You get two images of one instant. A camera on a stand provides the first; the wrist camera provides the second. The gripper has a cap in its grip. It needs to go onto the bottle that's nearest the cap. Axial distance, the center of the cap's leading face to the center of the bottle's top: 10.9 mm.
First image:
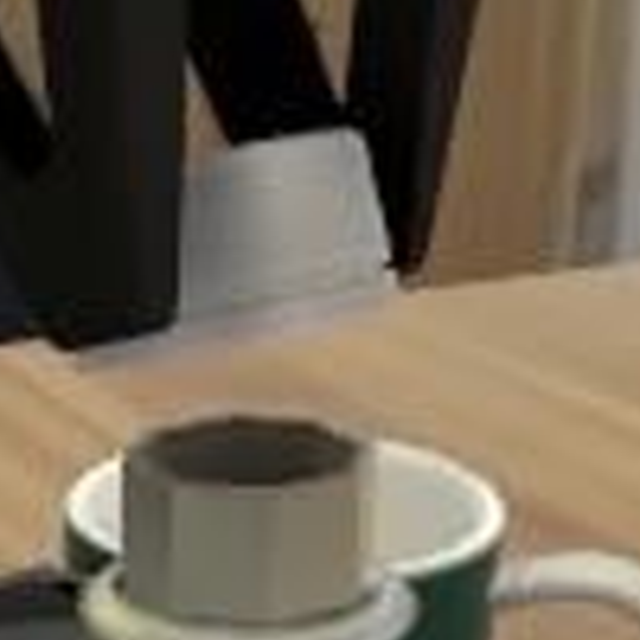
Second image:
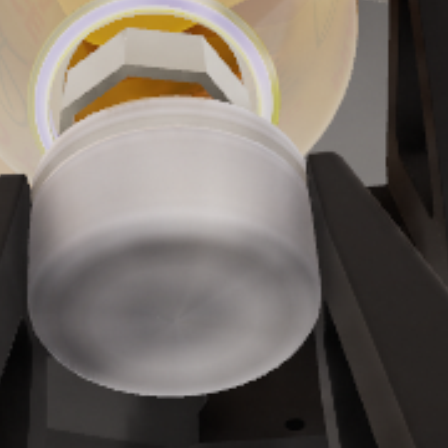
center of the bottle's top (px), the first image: (249, 451)
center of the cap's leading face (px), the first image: (236, 340)
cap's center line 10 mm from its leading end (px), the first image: (215, 229)
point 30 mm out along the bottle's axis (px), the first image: (255, 123)
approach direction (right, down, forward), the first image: [0.03, 0.91, 0.42]
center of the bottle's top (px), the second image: (153, 157)
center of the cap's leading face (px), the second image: (171, 202)
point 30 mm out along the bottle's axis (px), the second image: (154, 298)
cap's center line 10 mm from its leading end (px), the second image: (173, 273)
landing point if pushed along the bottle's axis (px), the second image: (169, 158)
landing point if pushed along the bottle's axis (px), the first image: (234, 454)

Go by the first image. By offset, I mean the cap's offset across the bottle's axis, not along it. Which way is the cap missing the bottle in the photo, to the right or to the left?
It's missing it to the left.

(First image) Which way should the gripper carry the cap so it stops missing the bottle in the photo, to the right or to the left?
It should carry it to the right.

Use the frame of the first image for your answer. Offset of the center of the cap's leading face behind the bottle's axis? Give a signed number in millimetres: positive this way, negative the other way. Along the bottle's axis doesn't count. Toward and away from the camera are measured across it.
-1.1

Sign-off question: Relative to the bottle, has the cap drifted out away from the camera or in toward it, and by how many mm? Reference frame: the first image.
In toward the camera, 1.1 mm

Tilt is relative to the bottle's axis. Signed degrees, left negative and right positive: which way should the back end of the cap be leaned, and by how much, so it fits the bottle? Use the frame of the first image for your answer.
+12°

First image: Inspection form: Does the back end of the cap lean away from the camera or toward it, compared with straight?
The back end leans 13° away from the camera.

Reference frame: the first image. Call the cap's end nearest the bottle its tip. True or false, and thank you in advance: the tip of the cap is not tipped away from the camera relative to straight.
True
